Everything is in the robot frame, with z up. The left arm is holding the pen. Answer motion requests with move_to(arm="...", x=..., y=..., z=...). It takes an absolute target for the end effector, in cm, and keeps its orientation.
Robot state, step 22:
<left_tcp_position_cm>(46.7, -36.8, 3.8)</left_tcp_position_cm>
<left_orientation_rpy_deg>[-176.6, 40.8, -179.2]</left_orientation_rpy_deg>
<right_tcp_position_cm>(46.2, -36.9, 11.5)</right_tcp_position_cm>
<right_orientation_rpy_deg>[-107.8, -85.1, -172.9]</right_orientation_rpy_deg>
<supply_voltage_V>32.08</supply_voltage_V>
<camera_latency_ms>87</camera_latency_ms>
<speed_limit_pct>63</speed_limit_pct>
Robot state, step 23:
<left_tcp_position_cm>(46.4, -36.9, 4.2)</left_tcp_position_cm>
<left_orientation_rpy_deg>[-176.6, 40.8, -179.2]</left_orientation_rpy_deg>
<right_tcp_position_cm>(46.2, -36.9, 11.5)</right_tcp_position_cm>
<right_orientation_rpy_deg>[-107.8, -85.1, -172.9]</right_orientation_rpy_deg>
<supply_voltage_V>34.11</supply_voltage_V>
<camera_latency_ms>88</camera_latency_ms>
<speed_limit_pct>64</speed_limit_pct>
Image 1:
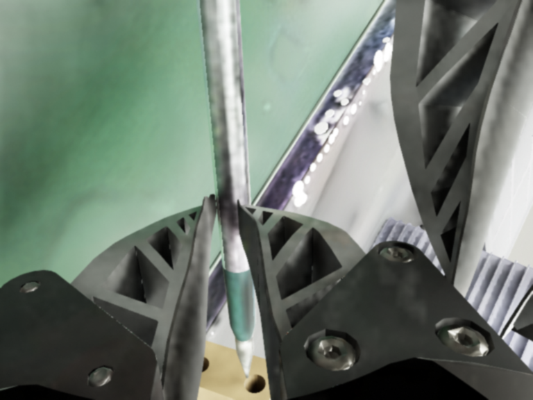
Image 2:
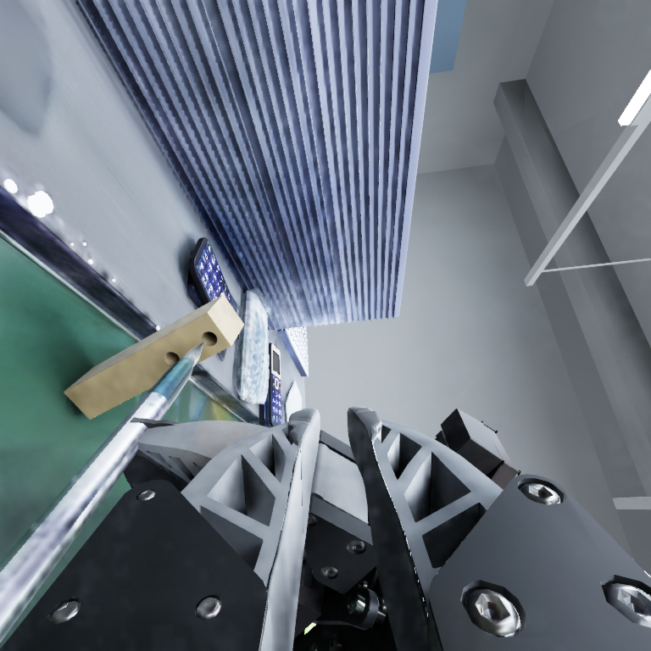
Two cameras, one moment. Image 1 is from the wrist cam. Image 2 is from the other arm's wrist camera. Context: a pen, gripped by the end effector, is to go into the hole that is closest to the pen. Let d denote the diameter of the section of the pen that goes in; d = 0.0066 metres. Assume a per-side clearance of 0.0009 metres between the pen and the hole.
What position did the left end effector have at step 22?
(46.7, -36.8, 3.8)
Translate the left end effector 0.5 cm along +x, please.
move_to(arm="left", x=46.9, y=-36.9, z=4.2)
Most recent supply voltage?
34.11 V
